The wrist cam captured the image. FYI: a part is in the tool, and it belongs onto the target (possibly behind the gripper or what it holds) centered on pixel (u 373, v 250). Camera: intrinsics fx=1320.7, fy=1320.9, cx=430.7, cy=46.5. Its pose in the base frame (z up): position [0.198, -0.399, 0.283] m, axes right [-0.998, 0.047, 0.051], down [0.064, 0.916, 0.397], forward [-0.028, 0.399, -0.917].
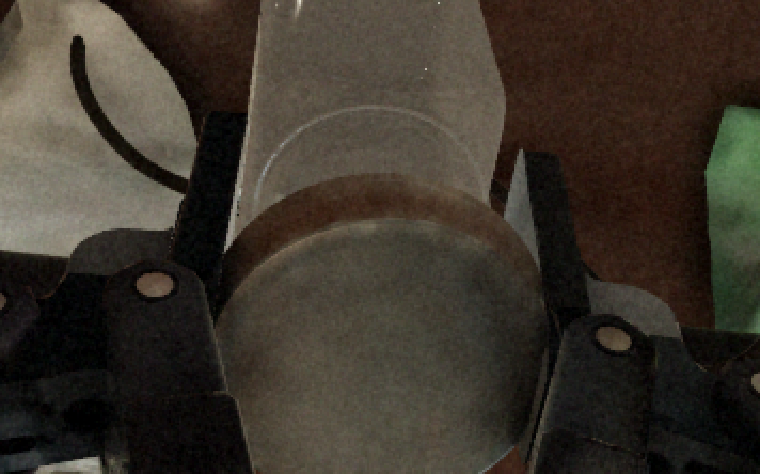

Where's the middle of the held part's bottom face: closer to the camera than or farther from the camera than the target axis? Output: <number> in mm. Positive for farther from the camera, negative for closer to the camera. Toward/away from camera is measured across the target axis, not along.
-7.7
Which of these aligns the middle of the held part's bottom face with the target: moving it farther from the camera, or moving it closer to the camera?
Farther
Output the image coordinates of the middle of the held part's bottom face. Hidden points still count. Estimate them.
[376, 321]
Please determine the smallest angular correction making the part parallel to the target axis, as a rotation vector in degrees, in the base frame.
[0, 0, 0]
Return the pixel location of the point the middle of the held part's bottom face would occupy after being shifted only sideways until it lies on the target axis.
[375, 369]
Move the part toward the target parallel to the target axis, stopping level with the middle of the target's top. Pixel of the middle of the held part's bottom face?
[373, 207]
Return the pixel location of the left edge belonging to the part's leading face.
[203, 327]
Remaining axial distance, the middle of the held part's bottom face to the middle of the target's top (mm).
29.6 mm
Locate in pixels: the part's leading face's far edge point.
[379, 457]
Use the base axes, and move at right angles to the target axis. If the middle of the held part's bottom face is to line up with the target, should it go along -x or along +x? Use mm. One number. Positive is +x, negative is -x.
0.6
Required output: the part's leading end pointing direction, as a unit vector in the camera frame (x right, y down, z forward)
[-0.06, -0.40, 0.91]
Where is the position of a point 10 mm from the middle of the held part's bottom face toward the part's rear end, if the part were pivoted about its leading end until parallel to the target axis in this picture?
[377, 368]
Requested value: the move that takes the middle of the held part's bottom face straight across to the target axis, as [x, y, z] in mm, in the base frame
[0.6, 7.7, 0.0]
